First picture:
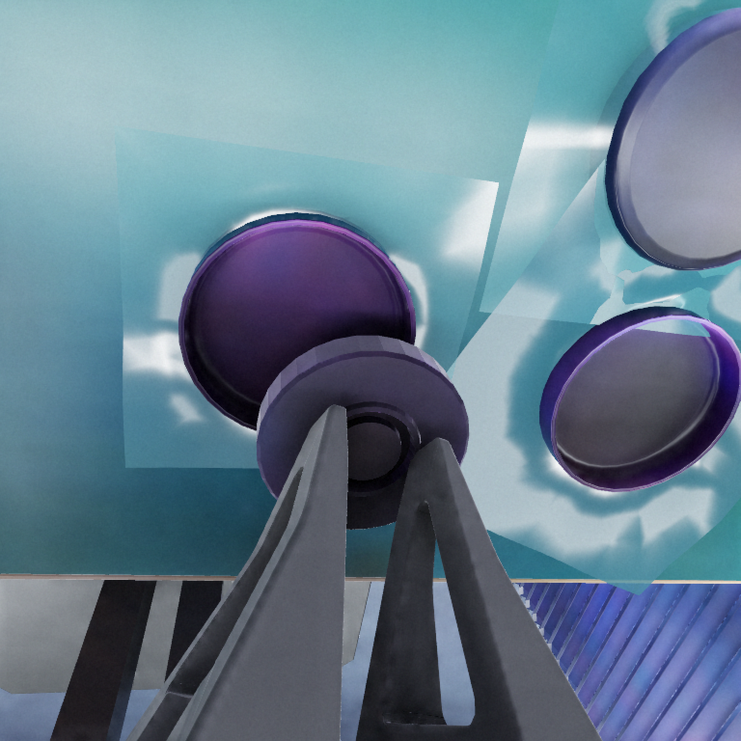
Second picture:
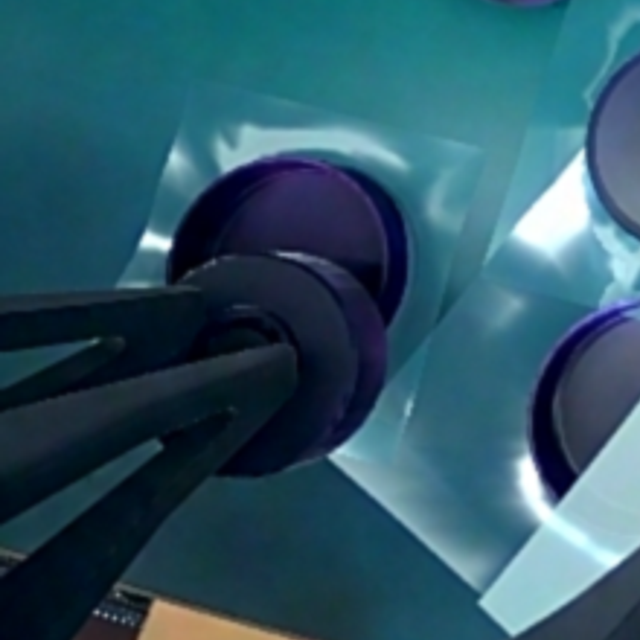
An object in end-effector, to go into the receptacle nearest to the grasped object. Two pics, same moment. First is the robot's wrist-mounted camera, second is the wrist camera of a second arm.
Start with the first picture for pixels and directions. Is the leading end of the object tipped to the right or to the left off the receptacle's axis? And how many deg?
0°

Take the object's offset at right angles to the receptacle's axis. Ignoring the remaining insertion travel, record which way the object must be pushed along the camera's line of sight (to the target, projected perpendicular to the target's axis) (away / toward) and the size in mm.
Toward, 25.3 mm

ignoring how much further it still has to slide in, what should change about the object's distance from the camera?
make it closer
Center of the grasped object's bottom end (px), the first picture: (359,424)
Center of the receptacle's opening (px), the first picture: (301,338)
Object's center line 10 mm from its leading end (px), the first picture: (365,445)
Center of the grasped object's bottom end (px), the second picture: (289,359)
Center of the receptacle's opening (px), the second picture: (276,265)
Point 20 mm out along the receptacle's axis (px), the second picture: (198,261)
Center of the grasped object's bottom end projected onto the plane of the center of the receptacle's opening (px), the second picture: (312,357)
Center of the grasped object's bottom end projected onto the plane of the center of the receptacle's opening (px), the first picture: (356,412)
